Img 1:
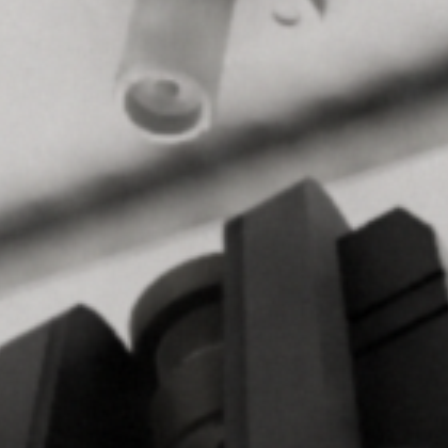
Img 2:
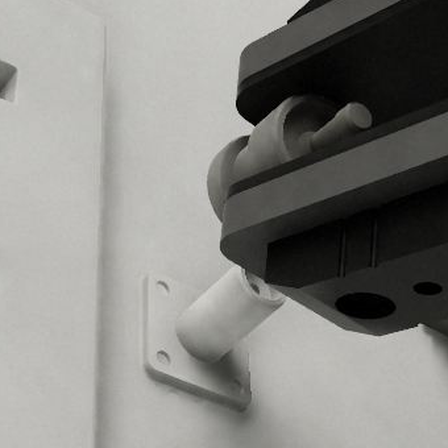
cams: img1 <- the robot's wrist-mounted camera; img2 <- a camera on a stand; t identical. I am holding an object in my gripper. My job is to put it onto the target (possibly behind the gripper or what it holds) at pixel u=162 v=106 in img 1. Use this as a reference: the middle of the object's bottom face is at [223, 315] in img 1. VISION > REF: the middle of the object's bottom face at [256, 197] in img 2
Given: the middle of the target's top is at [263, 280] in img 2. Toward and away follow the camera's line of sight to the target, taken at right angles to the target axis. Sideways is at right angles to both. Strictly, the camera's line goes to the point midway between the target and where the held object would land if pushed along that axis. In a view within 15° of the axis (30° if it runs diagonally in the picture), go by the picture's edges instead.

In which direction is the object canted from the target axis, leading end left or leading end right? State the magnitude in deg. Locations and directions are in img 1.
15° left

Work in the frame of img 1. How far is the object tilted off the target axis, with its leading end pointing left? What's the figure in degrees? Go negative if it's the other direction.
15

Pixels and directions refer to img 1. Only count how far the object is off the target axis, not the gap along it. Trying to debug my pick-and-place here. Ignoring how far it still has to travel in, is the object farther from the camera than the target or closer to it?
Farther

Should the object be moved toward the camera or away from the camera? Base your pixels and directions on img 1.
toward the camera

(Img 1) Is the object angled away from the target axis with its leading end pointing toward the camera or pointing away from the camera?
Away

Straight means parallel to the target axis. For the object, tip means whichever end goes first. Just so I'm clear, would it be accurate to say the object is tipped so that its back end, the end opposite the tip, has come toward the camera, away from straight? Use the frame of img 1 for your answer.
Yes

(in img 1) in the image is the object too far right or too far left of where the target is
too far right

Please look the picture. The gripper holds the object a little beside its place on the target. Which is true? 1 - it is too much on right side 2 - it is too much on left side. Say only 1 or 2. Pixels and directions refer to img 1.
1
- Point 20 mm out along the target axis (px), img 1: [123, 295]
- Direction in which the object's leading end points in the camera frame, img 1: [-0.14, -0.71, 0.69]
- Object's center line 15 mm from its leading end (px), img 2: [324, 144]
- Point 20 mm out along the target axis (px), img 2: [360, 195]
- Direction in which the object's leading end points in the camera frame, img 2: [-0.44, 0.38, 0.81]
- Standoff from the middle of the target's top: 13 mm
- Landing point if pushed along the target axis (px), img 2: [196, 255]
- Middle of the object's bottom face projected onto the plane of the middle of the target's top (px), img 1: [241, 195]
